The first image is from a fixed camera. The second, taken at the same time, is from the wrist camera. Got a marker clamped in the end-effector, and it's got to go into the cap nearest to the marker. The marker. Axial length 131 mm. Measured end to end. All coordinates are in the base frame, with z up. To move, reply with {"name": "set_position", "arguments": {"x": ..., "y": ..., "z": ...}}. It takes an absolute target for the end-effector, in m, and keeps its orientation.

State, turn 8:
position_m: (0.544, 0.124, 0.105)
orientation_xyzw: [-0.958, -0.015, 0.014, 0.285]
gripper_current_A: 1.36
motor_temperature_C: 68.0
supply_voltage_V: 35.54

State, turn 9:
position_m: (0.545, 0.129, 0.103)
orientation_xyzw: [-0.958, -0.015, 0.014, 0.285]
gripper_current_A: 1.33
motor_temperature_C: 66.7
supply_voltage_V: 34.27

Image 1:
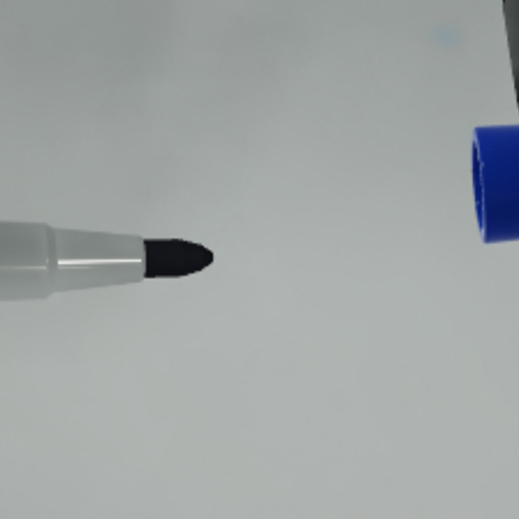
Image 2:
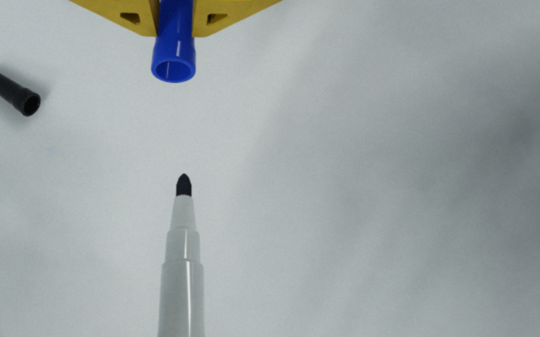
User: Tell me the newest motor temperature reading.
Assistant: 66.7 C
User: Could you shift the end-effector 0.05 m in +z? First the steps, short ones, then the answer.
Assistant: Now at (0.545, 0.129, 0.103)
Move by (0.000, 0.000, 0.050)
x: 0.545 + 0.000 = 0.545
y: 0.129 + 0.000 = 0.129
z: 0.103 + 0.050 = 0.153
Final answer: {"name": "set_position", "arguments": {"x": 0.545, "y": 0.129, "z": 0.153}}
